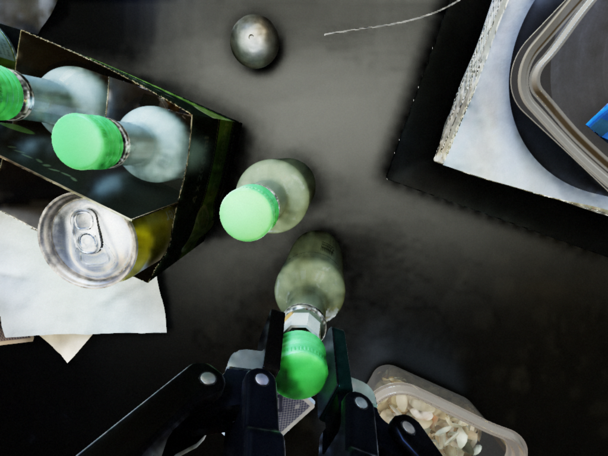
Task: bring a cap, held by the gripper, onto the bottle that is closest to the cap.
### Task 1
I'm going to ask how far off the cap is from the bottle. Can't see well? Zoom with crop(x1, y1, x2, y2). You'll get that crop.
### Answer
crop(240, 320, 340, 420)
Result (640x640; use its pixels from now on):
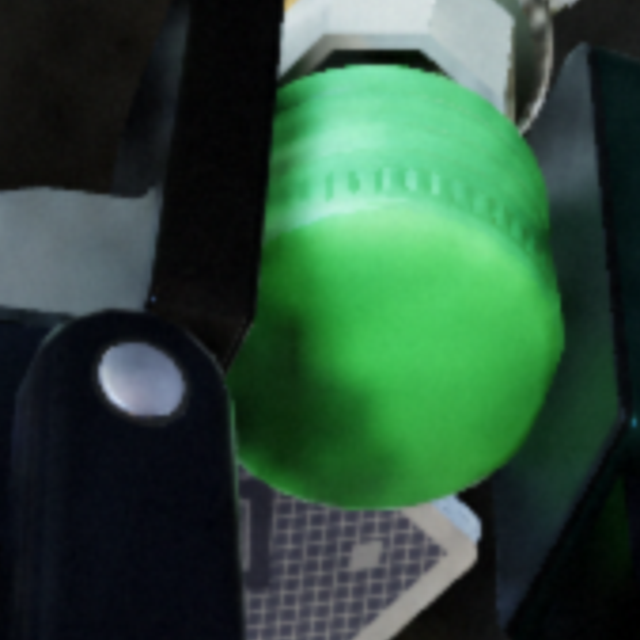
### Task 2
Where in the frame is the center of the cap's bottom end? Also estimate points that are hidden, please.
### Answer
(369, 205)
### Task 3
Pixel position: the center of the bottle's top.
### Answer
(381, 148)
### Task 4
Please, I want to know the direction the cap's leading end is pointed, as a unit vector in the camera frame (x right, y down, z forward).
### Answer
[-0.05, -0.30, 0.95]
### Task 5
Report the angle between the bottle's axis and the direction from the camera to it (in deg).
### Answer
30.0 degrees
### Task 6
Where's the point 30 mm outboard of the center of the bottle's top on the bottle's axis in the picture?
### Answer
(335, 390)
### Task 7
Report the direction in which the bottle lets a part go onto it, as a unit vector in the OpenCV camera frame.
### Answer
[0.09, -0.20, 0.98]
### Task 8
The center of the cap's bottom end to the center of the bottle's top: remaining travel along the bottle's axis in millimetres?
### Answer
8.3 mm
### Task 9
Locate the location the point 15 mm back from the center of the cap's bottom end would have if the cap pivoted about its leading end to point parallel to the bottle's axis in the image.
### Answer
(346, 326)
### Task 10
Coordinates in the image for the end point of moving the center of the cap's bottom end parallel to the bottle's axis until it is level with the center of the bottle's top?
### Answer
(380, 147)
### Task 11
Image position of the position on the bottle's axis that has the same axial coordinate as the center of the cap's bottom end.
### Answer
(370, 207)
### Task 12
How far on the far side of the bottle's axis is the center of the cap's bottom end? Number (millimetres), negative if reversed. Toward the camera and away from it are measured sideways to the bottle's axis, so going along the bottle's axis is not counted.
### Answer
-0.1
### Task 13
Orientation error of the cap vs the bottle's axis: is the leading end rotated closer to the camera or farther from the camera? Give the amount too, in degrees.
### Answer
Closer, 4.1 degrees
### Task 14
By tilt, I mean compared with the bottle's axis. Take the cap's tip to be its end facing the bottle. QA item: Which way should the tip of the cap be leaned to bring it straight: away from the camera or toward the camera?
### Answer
The tip should be leaned 4.1° away from the camera.
